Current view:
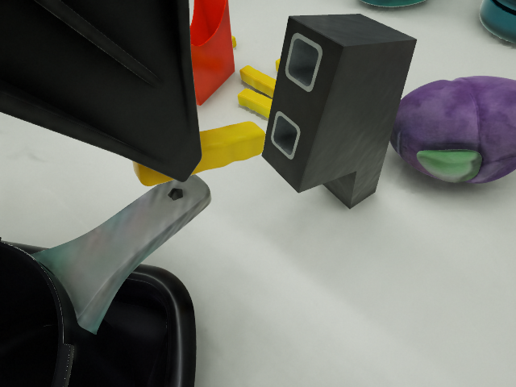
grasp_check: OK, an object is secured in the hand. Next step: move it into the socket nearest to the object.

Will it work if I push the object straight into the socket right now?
No. Twist the object 3 degrees clockwise, as seen from its rear end. Shift the object 2.1 mm down in the image and 8.9 mm away from the camera. Then slide it straight in.
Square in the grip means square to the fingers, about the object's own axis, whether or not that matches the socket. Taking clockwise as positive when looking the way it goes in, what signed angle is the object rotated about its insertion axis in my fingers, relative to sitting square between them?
9°
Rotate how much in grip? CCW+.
+9°
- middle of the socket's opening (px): (284, 135)
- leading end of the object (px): (259, 136)
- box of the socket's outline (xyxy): [272, 113, 298, 157]
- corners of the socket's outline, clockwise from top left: (278, 113), (298, 130), (290, 157), (272, 140)
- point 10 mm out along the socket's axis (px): (268, 139)
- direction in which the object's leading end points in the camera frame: [0.82, -0.29, 0.49]
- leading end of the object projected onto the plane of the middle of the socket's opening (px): (294, 128)
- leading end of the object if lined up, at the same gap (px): (250, 144)
